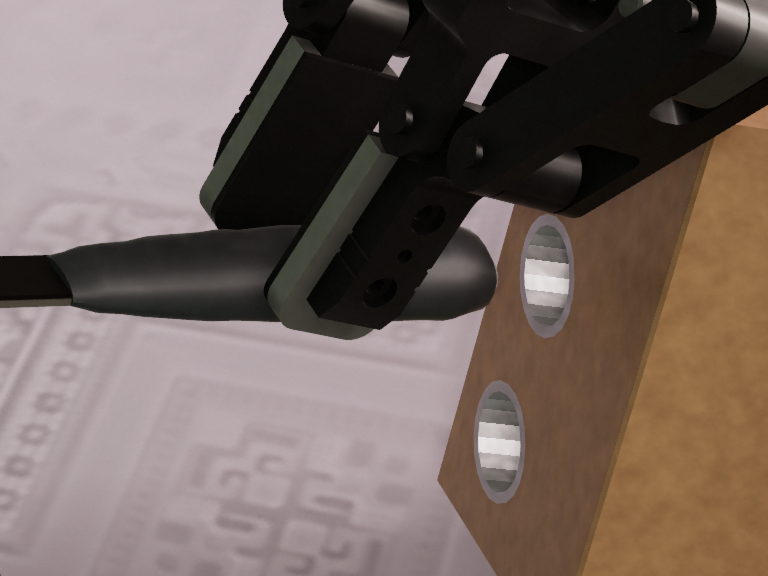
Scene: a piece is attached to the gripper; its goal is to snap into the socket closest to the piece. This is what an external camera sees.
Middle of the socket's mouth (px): (546, 275)
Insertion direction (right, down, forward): [0.93, 0.11, 0.35]
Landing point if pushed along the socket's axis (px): (554, 277)
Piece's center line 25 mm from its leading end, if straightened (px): (356, 252)
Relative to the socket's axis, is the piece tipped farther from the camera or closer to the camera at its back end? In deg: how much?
10.8° closer
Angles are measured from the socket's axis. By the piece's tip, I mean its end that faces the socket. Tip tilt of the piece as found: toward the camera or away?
As found, the tip is tilted 10.8° away from the camera.
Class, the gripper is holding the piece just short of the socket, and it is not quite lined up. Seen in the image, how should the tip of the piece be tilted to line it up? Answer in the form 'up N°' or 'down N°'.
down 6.9°
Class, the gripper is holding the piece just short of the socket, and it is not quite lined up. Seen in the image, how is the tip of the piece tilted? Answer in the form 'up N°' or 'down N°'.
up 6.9°
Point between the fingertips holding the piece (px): (298, 240)
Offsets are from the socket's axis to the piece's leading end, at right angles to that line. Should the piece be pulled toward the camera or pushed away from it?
pushed
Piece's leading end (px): (482, 268)
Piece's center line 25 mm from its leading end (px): (365, 270)
